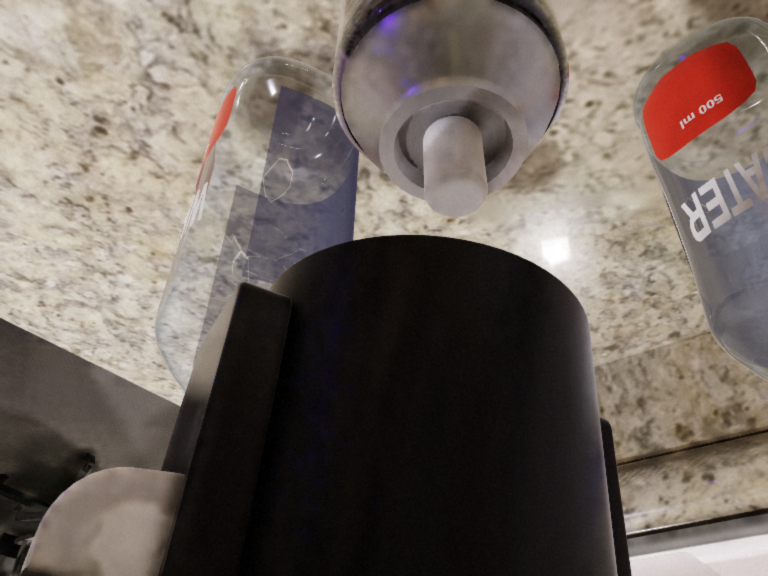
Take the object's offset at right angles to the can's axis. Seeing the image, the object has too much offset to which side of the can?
The left
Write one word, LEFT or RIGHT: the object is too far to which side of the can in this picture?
LEFT
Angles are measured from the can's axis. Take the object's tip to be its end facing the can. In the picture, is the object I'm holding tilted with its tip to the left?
No
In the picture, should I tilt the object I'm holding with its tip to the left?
Yes
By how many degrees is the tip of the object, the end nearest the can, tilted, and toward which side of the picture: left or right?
4° to the right
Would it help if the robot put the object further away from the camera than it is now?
No
